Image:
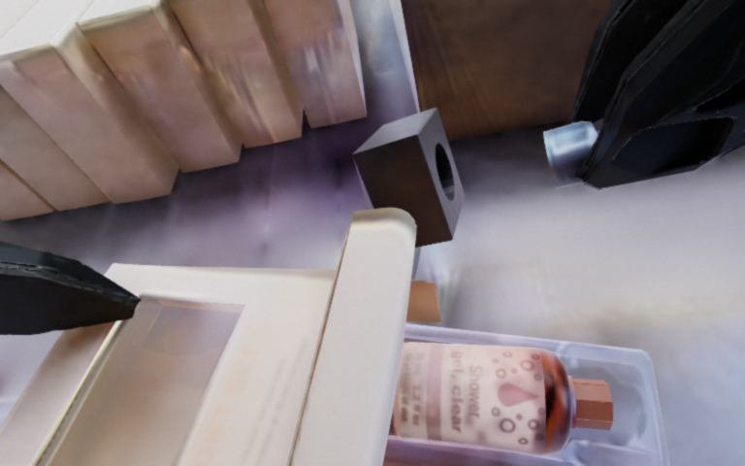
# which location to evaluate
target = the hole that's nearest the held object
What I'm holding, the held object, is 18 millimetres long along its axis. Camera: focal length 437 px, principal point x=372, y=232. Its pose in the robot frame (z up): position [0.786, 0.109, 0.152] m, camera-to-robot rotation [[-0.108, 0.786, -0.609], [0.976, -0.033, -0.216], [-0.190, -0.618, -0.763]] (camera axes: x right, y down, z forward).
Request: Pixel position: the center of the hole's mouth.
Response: x=445, y=172
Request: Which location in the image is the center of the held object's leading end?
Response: x=549, y=160
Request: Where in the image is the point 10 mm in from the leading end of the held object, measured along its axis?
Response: x=586, y=150
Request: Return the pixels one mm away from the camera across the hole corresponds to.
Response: 0.7
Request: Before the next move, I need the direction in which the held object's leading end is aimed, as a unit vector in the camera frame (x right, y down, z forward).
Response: [-0.88, 0.20, 0.43]
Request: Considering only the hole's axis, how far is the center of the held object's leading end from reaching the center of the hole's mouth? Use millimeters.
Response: 30.5 mm
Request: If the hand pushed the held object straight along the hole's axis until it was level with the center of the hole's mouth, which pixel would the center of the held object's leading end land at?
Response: x=449, y=185
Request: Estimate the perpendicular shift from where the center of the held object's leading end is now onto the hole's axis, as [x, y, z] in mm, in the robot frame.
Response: [-2.3, -1.1, 4.0]
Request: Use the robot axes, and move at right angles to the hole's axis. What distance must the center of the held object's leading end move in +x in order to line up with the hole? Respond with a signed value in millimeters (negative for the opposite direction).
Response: -2.3
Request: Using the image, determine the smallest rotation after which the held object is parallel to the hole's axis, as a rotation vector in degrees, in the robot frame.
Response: [-1, 0, 0]
